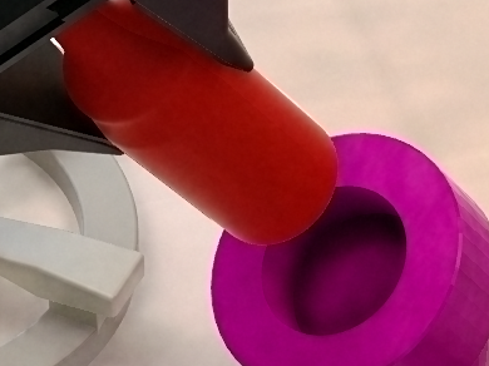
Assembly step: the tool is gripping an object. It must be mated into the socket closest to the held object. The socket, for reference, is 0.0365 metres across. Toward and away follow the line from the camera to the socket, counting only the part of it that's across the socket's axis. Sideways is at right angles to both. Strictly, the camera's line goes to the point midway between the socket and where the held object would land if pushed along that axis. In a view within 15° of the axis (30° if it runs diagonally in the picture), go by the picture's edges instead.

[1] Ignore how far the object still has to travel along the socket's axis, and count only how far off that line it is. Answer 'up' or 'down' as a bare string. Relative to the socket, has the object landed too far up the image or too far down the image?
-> up

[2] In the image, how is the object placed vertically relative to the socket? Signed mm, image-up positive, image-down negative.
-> +5 mm

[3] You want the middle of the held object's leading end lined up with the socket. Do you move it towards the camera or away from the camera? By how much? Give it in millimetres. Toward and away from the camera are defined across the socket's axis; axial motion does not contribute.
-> Towards, 11 mm

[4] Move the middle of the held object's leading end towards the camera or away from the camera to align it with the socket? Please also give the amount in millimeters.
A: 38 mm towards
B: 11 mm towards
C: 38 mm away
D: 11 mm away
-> B

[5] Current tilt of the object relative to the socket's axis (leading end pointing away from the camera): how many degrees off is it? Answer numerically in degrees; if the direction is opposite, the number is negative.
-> 0

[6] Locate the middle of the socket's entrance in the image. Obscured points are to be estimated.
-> (333, 260)

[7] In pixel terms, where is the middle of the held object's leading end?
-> (278, 182)

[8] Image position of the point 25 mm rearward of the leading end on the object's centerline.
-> (225, 138)

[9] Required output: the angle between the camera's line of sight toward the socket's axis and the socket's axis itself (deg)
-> 35°

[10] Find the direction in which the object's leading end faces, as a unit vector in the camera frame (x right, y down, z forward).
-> [0.44, 0.37, 0.82]

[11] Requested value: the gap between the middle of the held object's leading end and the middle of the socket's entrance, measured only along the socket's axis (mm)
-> 19 mm

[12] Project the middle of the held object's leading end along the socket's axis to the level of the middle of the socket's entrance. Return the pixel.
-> (317, 215)
